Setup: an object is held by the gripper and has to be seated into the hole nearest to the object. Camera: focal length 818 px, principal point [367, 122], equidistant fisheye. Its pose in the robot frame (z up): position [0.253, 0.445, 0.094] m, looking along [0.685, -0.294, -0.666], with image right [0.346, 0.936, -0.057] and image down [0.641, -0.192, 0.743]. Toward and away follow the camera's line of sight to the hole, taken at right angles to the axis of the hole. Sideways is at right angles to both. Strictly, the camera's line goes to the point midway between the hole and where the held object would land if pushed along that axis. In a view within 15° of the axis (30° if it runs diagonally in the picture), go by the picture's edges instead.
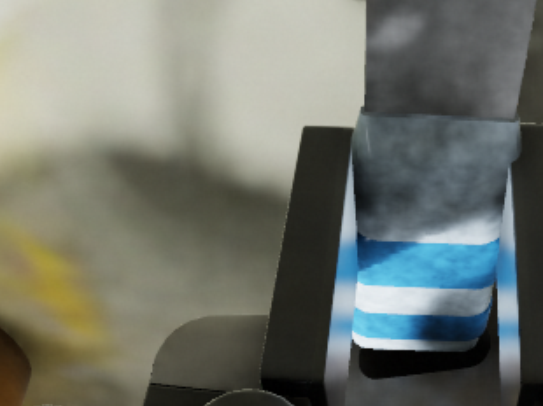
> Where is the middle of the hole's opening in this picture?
[423, 350]
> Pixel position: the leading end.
[414, 339]
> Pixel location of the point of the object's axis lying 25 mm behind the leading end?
[424, 252]
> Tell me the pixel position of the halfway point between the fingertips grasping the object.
[428, 182]
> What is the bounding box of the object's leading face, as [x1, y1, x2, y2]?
[355, 323, 472, 355]
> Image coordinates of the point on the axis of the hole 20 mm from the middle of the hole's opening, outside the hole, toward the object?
[384, 294]
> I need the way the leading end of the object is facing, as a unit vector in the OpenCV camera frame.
[-0.01, 0.71, 0.71]
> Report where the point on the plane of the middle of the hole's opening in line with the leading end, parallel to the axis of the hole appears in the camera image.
[421, 348]
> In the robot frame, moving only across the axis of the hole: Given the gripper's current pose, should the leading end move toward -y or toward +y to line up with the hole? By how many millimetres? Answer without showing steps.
0.4 mm +y
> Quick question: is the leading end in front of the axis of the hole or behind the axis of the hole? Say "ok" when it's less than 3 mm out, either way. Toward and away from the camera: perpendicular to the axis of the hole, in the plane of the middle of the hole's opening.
ok
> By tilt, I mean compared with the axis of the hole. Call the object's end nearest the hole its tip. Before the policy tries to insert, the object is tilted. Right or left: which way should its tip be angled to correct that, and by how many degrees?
Right, 19.4 degrees
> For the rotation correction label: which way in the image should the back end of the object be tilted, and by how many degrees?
Left, 19.4°
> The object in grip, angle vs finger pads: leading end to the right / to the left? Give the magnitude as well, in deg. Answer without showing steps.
2.6° left
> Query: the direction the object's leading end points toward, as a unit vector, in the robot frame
[0.93, -0.36, 0.06]
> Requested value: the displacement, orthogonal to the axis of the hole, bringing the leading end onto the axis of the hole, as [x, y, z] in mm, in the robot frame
[0.0, 0.4, 0.3]
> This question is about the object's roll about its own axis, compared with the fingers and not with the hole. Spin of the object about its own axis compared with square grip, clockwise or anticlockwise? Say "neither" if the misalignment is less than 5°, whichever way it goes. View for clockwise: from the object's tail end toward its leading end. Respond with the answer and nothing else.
neither
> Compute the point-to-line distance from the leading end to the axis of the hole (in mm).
0.5
